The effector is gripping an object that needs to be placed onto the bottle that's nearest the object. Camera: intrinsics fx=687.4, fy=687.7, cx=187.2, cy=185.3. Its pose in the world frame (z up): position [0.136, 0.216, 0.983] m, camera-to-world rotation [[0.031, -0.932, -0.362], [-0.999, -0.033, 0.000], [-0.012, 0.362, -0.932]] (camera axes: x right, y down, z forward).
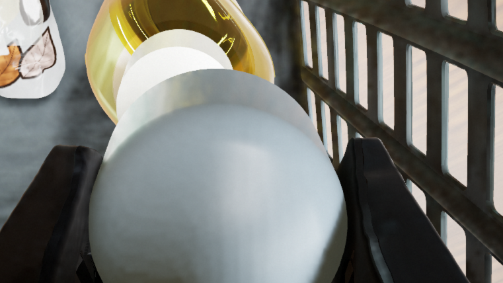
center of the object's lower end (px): [214, 177]
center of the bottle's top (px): [176, 109]
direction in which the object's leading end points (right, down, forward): [0.02, -0.36, 0.93]
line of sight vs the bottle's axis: 15.0 deg

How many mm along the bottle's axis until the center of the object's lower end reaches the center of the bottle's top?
Hard to tell when looking along the axis: probably 43 to 60 mm. A look from the side would settle it.
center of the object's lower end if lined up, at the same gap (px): [168, 193]
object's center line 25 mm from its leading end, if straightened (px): [219, 250]

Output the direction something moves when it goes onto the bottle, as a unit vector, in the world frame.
[0.00, 0.00, -1.00]

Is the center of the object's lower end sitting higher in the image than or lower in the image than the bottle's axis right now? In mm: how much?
higher, 2.7 mm

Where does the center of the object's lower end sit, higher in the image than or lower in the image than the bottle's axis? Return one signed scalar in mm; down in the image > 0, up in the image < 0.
-2.7

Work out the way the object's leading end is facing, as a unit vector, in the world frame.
[0.00, -0.01, -1.00]

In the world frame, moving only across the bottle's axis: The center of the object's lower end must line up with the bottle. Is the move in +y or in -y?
+y

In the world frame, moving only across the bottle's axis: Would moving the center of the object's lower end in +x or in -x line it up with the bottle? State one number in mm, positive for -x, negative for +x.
+2.9

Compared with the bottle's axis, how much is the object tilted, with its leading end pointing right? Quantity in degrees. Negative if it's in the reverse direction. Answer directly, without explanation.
+0.6

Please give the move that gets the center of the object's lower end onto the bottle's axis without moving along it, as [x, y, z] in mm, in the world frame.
[-2.9, 7.1, 0.0]
